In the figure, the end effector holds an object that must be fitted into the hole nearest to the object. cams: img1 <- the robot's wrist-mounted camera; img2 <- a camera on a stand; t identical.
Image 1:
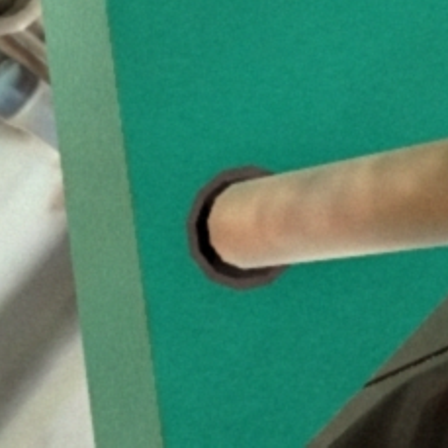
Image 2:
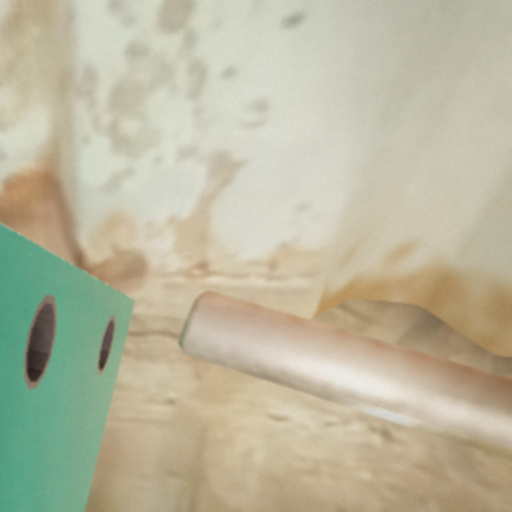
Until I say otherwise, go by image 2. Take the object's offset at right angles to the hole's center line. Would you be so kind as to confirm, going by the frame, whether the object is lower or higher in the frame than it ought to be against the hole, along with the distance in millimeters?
Higher, 8 mm
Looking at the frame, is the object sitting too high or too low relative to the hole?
Too high
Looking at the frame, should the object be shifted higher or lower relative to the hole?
Lower
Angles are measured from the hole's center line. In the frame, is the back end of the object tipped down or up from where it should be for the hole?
down
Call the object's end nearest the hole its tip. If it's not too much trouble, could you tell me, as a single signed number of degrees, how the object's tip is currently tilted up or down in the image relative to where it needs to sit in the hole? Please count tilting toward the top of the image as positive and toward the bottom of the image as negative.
+7°
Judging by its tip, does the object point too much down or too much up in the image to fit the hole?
up
